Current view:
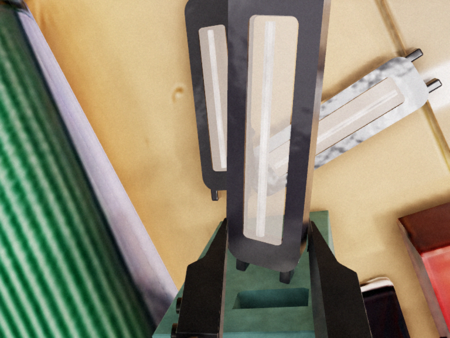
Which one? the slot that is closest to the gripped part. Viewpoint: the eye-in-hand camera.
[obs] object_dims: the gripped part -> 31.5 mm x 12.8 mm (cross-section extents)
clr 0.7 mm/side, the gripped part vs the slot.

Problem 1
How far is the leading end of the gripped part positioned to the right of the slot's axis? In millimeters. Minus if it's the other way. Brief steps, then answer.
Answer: Leading end at (264, 271), slot at (271, 298)
Gap along the axis ≈ 13.4 mm
Pushed straight in, it lands at (270, 298)
Its miss has a component of 1.1 px to the left
Scale that way ≈ 2.25 px/mm
Offset = 1.1 / 2.25 = 0.5 mm
Answer: -0.5
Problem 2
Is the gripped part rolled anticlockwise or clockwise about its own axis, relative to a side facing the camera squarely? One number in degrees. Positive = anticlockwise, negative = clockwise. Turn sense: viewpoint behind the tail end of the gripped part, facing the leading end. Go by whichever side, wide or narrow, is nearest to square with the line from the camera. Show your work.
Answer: Across its leading end, its midline runs from (239, 264) to (291, 279)
Square to the camera, that would run from (237, 269) to (292, 274)
So it's rolled about 18° clockwise
Answer: -18
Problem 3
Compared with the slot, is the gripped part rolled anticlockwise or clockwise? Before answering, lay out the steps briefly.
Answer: Across its leading end, its midline runs from (239, 264) to (291, 279)
Matched to the slot, that would run from (237, 268) to (292, 275)
So it's rolled about 12° clockwise
Answer: clockwise
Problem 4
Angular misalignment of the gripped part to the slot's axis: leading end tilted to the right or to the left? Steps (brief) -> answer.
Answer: Leading end at (264, 271)
50 mm back along its center line: (270, 166)
If it were straight, that would be at (242, 162)
The difference has a component of 25.9 px to the right
At about 2.53 px/mm, that's 25.9 / 2.53 = 10.2 mm
Its tail end leans asin(10.2 / 50) = 12° that way, so its leading end points to the left
Answer: left
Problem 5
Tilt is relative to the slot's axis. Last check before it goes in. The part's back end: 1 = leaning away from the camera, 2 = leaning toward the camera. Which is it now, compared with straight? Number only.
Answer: 2
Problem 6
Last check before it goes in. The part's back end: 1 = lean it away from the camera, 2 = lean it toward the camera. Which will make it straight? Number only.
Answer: 1
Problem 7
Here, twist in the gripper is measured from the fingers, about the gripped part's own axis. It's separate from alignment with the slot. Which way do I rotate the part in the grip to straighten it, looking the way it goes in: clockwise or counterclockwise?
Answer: counterclockwise
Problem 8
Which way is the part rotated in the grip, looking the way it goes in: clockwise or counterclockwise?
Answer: clockwise
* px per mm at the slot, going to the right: 2.3
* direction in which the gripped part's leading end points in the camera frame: [-0.01, 0.92, 0.40]
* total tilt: 15°
